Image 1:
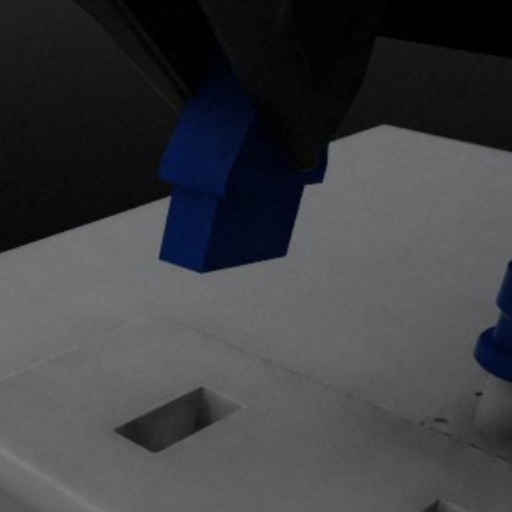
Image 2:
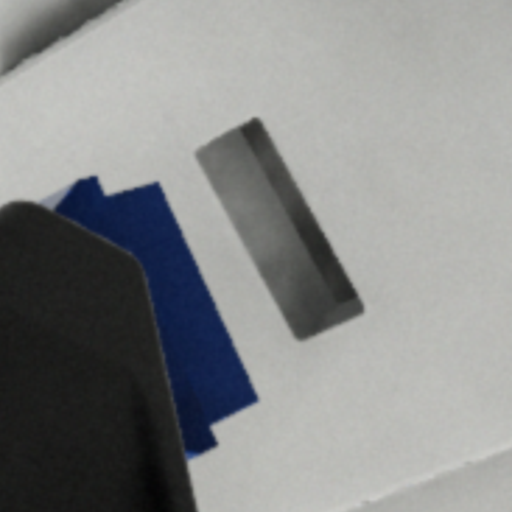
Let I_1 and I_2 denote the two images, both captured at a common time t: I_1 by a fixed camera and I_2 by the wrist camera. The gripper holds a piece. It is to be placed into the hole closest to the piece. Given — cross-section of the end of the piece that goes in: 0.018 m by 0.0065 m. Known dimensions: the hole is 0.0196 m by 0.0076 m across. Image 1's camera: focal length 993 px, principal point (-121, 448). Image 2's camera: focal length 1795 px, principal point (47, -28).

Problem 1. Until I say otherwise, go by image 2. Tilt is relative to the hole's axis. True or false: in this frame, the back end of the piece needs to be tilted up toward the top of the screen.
False

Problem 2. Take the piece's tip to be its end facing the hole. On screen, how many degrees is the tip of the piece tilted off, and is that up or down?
5.9°, down

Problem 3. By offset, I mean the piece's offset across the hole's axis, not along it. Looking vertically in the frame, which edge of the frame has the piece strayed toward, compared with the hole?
The top edge

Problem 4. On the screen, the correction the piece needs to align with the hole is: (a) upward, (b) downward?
(b) downward

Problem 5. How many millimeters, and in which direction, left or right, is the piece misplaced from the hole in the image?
1.7 mm, right

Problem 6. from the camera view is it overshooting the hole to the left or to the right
to the right

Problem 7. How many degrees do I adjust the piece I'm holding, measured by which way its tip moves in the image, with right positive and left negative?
-5.8°
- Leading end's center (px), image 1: (223, 257)
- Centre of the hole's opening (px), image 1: (180, 417)
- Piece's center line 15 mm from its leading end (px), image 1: (252, 135)
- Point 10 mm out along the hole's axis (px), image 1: (190, 354)
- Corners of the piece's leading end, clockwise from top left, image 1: (157, 259), (243, 243), (286, 256), (201, 273)
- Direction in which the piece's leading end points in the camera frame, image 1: [-0.07, 0.89, 0.45]
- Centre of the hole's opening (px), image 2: (277, 229)
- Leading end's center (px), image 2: (176, 305)
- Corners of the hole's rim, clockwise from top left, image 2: (191, 149), (257, 114), (367, 311), (297, 343)
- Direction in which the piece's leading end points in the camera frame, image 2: [0.57, -0.05, 0.82]
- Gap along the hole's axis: 24.6 mm
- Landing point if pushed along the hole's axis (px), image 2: (295, 216)
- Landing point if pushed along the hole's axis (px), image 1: (194, 423)

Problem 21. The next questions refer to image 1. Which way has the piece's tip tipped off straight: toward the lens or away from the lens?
Toward the lens, by 7.7°.
